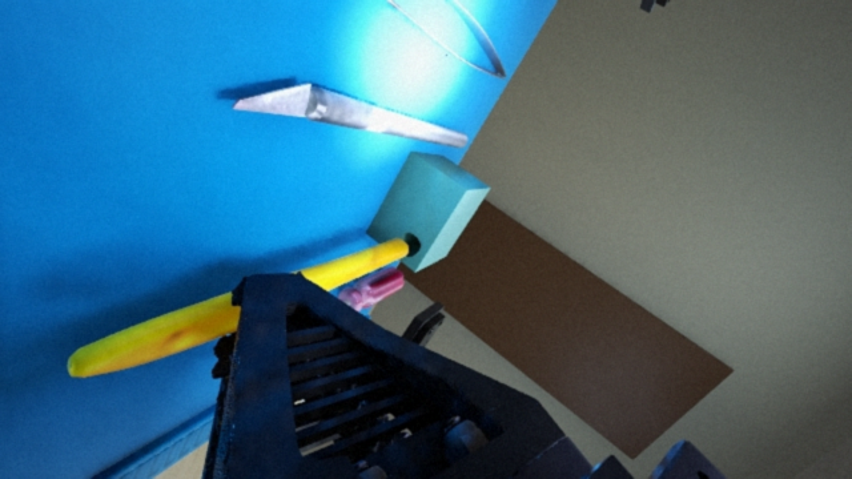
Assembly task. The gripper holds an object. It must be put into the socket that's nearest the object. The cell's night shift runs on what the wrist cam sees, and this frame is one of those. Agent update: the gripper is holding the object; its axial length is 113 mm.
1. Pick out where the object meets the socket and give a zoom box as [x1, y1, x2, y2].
[310, 180, 450, 320]
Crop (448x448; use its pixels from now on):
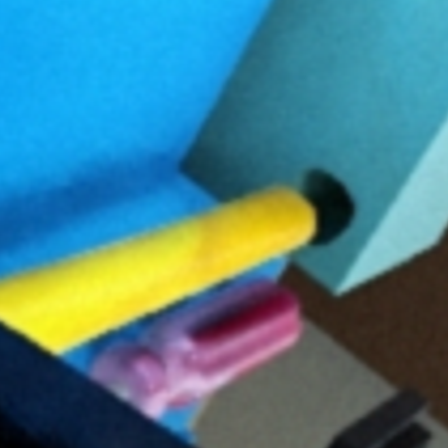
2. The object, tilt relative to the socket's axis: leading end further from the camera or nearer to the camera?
Nearer
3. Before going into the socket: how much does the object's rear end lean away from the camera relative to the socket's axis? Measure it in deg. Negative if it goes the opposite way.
10.3
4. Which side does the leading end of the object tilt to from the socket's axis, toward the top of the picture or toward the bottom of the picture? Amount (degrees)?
Up, 1.0°
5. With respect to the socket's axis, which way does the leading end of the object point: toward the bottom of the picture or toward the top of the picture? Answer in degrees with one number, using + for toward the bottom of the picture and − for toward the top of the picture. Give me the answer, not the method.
-1.0
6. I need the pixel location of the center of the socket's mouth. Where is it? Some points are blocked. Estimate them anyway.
(316, 207)
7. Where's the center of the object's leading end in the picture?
(296, 212)
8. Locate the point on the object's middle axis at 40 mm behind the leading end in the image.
(81, 294)
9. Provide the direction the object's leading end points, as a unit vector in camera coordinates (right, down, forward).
[0.54, -0.21, 0.82]
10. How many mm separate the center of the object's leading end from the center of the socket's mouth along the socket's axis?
6.4 mm
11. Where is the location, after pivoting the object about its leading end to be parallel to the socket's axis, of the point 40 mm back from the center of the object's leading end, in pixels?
(126, 271)
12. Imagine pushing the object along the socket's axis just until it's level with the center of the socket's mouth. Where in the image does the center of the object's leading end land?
(317, 205)
